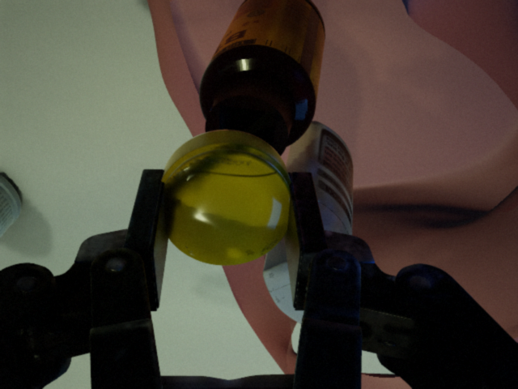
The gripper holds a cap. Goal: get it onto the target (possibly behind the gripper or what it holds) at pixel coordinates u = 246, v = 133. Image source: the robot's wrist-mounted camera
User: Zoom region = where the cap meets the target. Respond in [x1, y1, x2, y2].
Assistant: [130, 50, 370, 290]
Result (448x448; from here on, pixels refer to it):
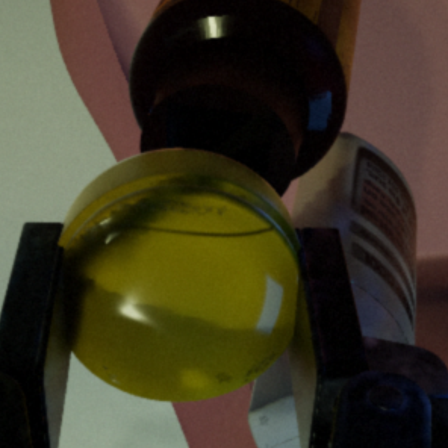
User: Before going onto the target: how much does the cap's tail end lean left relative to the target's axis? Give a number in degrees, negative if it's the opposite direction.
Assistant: -10
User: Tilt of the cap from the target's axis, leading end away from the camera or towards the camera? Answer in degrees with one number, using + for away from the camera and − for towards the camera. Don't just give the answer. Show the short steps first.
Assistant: Leading end at x=178, y=258
10 mm back along its center line: x=179, y=289
If it were straight, that would be at x=166, y=295
The difference has a component of 8.4 px towards the camera
At about 4.77 px/mm, that's 8.4 / 4.77 = 1.8 mm
Its tail end leans asin(1.8 / 10) = 10° that way, so its leading end points away from the camera
Answer: 10
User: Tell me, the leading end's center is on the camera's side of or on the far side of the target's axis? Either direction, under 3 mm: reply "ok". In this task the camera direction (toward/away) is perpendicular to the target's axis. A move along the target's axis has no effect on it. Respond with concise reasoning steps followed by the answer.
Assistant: Leading end at x=178, y=258, target at x=217, y=156
Gap along the axis ≈ 39.9 mm
Pushed straight on, it lands at x=218, y=139
Its miss has a component of 16.1 px towards the camera
Scale that way ≈ 4.27 px/mm
Offset = 16.1 / 4.27 = 3.8 mm
Answer: camera's side
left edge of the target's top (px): x=141, y=130
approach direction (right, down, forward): [0.15, -0.60, 0.79]
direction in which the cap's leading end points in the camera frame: [-0.07, -0.51, 0.86]
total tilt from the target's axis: 14°
